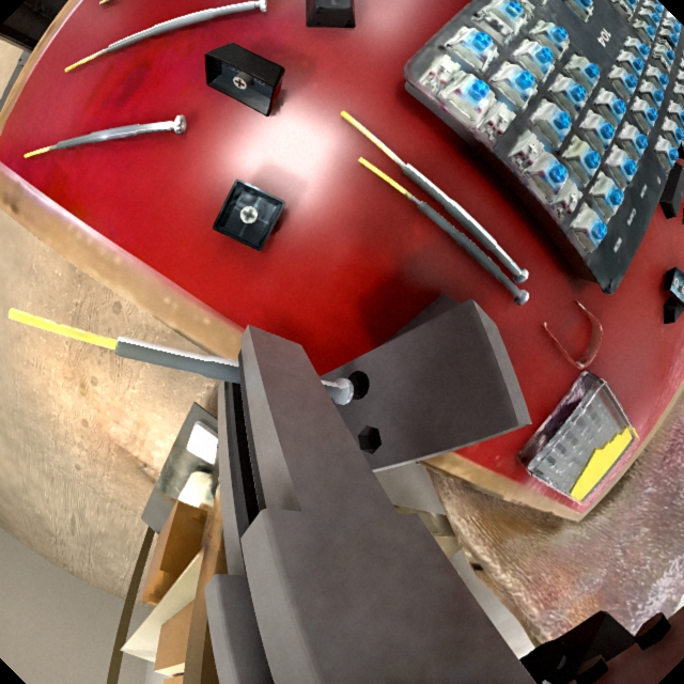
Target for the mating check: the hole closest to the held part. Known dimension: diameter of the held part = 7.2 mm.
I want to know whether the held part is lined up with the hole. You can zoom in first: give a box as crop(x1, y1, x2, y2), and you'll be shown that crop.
crop(290, 330, 400, 440)
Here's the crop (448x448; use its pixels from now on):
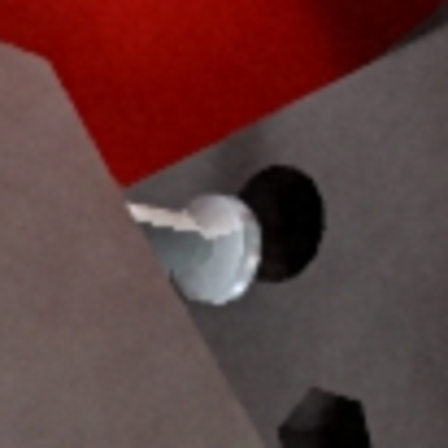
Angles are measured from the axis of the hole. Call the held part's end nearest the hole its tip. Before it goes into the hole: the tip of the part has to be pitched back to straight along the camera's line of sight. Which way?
Away from the lens
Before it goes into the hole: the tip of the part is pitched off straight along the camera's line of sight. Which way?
Toward the lens
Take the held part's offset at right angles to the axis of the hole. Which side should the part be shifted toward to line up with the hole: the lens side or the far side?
the lens side
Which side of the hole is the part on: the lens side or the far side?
the far side
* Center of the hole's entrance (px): x=276, y=223
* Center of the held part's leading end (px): x=226, y=250
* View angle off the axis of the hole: 38°
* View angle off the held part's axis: 46°
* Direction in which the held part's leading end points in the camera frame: [0.71, 0.23, 0.66]
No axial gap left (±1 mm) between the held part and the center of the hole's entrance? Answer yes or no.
Yes
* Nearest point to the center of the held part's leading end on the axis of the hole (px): x=273, y=223
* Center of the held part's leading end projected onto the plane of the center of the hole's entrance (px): x=228, y=251
